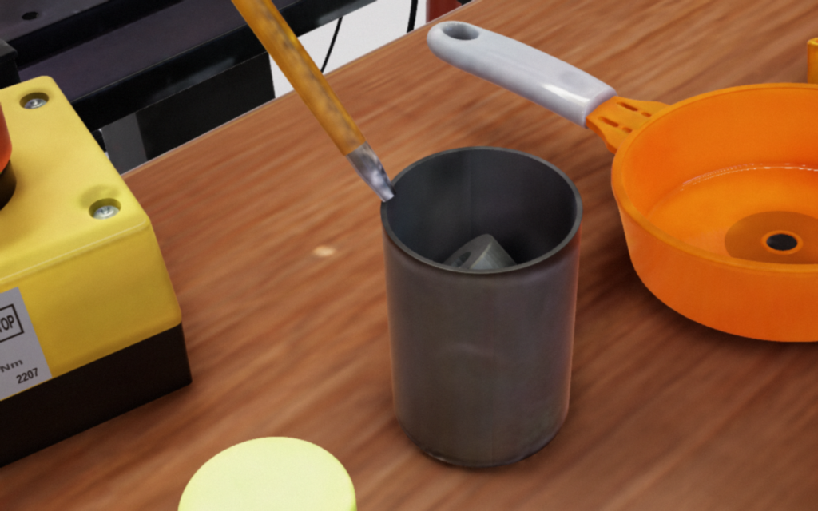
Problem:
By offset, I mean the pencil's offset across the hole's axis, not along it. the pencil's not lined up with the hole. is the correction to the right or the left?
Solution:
to the right
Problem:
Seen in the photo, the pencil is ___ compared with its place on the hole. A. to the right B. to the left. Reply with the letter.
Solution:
B
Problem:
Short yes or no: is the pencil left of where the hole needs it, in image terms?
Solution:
Yes
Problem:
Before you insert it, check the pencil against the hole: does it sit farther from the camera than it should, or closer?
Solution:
Closer
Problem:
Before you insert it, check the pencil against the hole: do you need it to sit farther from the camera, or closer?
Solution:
Farther
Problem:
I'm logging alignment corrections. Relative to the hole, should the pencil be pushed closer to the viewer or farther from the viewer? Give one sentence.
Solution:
It should be pushed farther from the viewer.
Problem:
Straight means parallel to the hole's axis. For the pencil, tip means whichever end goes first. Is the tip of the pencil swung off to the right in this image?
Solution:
No.
